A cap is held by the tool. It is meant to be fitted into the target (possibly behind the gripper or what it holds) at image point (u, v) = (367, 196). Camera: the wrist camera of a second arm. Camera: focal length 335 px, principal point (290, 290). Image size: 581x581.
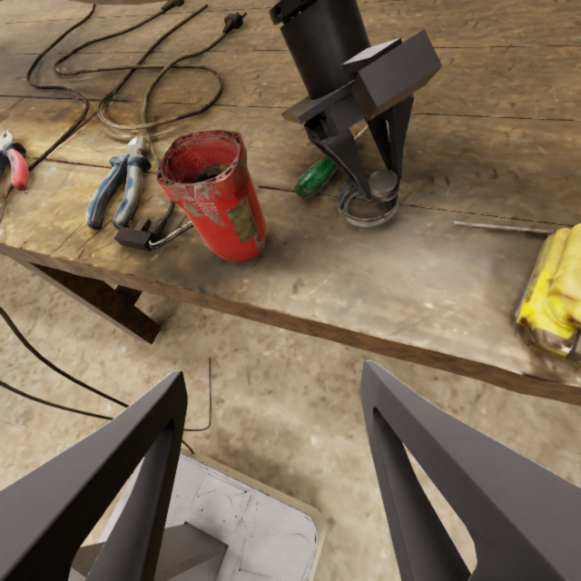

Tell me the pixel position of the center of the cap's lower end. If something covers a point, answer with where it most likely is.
(382, 189)
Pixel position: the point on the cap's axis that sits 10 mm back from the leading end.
(382, 182)
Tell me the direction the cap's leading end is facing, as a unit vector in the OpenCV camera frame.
[0.31, 0.39, 0.86]
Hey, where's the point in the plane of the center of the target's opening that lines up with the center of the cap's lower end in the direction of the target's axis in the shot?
(382, 196)
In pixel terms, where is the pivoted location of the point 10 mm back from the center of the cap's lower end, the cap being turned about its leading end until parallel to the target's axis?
(383, 181)
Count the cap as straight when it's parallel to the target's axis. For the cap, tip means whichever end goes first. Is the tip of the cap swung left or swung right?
It's swung right.
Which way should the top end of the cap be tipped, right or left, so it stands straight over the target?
It should be tipped right.
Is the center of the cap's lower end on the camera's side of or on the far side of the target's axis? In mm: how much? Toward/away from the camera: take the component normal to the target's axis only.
camera's side, 1.1 mm
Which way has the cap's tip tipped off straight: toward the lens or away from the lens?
Away from the lens, by 6°.
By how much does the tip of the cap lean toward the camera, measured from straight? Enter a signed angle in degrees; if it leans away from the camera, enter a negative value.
-6°
